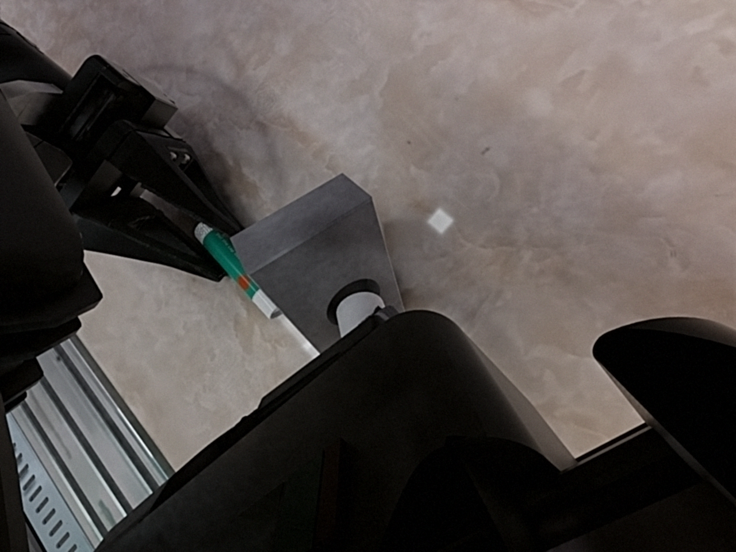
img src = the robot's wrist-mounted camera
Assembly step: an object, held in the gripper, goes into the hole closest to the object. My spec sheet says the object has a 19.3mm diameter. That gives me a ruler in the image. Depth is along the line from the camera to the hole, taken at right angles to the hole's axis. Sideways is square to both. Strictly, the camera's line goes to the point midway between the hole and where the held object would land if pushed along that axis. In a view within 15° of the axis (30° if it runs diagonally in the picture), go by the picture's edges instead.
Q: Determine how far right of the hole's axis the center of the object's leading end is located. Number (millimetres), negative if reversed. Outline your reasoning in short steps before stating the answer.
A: Leading end at (360, 310), hole at (354, 303)
Gap along the axis ≈ 4.6 mm
Pushed straight in, it lands at (354, 302)
Its miss has a component of 0.5 px right
Scale that way ≈ 2.44 px/mm
Offset = 0.5 / 2.44 = 0.2 mm
Final answer: 0.2

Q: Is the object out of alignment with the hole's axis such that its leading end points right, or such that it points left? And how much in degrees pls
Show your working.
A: Leading end at (360, 310)
10 mm back along its center line: (365, 328)
If it were straight, that would be at (373, 327)
The difference has a component of 6.9 px left
At about 2.65 px/mm, that's 6.9 / 2.65 = 2.6 mm
Its tail end leans asin(2.6 / 10) = 15° that way, so its leading end points right
Final answer: Right, 15°

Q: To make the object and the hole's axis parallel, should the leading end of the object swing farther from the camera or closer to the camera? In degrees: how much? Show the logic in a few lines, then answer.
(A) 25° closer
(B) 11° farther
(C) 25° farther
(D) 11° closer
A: Leading end at (360, 310)
10 mm back along its center line: (365, 328)
If it were straight, that would be at (373, 327)
The difference has a component of 2.5 px closer to the camera
At about 1.35 px/mm, that's 2.5 / 1.35 = 1.9 mm
Its tail end leans asin(1.9 / 10) = 11° that way, so its leading end points farther from the camera
Final answer: D
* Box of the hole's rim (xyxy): [326, 278, 380, 325]
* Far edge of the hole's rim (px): (364, 316)
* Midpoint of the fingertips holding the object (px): (375, 336)
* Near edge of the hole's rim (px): (342, 287)
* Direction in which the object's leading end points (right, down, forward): [-0.22, -0.62, 0.75]
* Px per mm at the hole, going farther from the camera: 1.4
